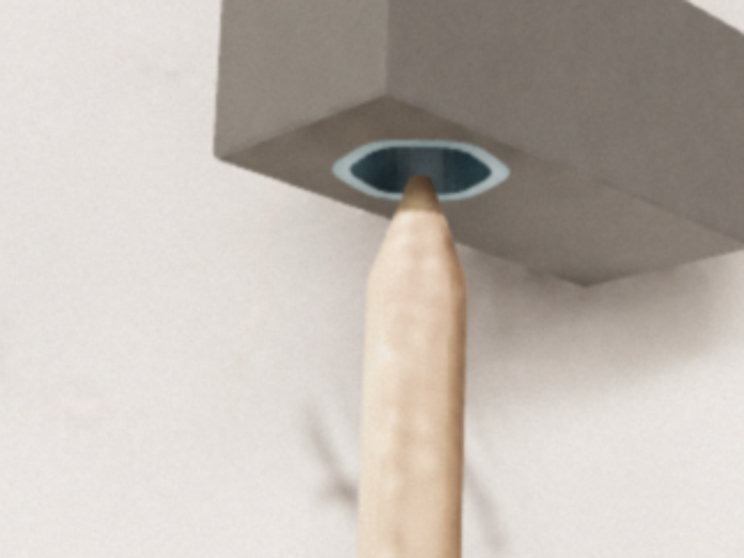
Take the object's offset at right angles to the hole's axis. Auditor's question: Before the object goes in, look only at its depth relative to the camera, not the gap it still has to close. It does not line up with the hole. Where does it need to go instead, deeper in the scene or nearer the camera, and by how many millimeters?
Deeper in the scene, 2.8 mm
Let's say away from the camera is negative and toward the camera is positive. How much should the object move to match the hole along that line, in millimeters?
-2.8 mm
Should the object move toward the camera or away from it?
away
